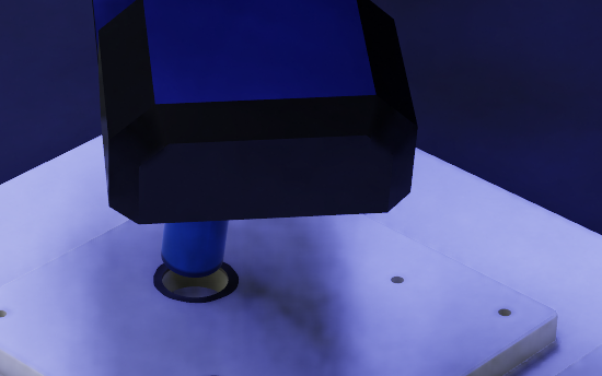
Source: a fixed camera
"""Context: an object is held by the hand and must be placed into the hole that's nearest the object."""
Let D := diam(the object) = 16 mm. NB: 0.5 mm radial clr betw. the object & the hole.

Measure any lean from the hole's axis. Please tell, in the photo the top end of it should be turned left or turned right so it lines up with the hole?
left
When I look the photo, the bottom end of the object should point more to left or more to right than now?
right
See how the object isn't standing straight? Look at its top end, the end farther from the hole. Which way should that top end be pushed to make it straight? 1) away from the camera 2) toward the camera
1
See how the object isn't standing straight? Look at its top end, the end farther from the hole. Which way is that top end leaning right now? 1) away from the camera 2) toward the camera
2
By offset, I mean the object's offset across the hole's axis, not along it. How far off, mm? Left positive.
0.8 mm
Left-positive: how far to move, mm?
-0.8 mm
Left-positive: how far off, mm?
0.8 mm
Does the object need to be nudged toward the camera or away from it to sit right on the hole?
Away from it
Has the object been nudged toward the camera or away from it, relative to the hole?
Toward it
